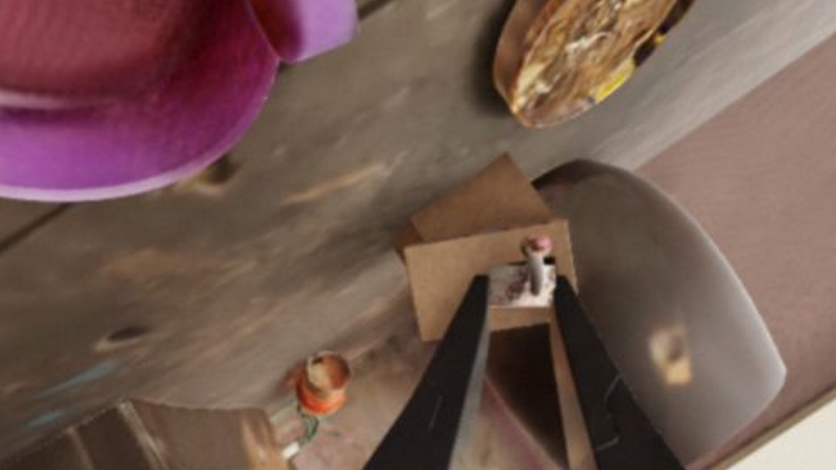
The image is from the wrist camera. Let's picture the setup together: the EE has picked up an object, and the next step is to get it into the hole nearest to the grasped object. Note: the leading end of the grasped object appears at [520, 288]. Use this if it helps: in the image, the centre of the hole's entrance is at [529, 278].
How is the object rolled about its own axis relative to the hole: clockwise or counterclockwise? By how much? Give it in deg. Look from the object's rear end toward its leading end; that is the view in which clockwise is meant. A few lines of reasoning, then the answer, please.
Across its leading end, its midline runs from [489, 287] to [551, 288]
Matched to the hole, that would run from [489, 293] to [550, 283]
So it's rolled about 10° clockwise
Final answer: clockwise, 10°

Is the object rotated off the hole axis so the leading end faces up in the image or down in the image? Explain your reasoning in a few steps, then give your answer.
Leading end at [520, 288]
50 mm back along its center line: [535, 267]
If it were straight, that would be at [520, 327]
The difference has a component of 58.3 px up in the image
At about 5.31 px/mm, that's 58.3 / 5.31 = 11.0 mm
Its rear end leans asin(11.0 / 50) = 13° that way, so its leading end points down in the image
Final answer: down

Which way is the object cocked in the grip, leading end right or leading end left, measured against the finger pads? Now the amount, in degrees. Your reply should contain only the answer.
left, 2°

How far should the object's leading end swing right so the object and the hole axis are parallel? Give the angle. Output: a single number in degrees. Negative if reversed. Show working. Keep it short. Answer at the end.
Leading end at [520, 288]
50 mm back along its center line: [535, 267]
If it were straight, that would be at [520, 327]
The difference has a component of 14.3 px right
At about 5.4 px/mm, that's 14.3 / 5.4 = 2.6 mm
Its rear end leans asin(2.6 / 50) = 3° that way, so its leading end points left
Final answer: 3

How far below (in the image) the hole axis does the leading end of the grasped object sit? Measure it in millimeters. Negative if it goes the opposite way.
-0.2
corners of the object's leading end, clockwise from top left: [489, 269], [551, 269], [551, 307], [488, 306]
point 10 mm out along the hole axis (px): [530, 282]

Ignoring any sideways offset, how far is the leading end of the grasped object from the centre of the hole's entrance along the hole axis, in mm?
Hard to tell when looking along the axis: roughly 18 to 35 mm. A side view would help.
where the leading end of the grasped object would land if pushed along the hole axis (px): [520, 277]
